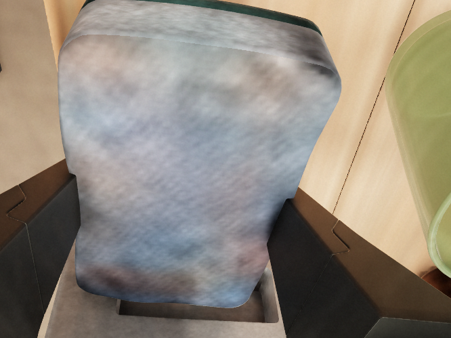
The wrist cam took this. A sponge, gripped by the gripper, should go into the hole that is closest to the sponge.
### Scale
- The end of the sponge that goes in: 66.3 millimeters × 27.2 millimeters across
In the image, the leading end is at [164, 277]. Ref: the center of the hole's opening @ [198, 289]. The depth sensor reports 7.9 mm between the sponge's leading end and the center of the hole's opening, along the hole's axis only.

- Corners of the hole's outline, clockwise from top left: [123, 258], [270, 267], [279, 324], [115, 315]
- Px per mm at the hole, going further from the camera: 2.0
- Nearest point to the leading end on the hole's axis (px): [200, 279]
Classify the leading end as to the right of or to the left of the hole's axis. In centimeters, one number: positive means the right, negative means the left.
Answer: -1.49
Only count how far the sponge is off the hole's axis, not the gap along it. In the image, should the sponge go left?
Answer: No
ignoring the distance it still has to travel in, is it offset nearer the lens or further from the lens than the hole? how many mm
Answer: nearer the lens, 2.0 mm
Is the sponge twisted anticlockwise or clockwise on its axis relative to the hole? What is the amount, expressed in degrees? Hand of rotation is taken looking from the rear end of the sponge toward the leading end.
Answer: 1.4° clockwise
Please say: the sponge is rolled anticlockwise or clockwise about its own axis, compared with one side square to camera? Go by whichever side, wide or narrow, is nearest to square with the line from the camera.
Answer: Anticlockwise
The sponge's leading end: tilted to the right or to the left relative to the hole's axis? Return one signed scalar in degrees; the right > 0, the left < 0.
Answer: -1.2
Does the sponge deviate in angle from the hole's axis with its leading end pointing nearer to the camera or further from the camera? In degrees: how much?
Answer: 0.9° further
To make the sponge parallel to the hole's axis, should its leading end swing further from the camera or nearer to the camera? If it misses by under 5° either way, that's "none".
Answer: none
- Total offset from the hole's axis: 1.50 cm
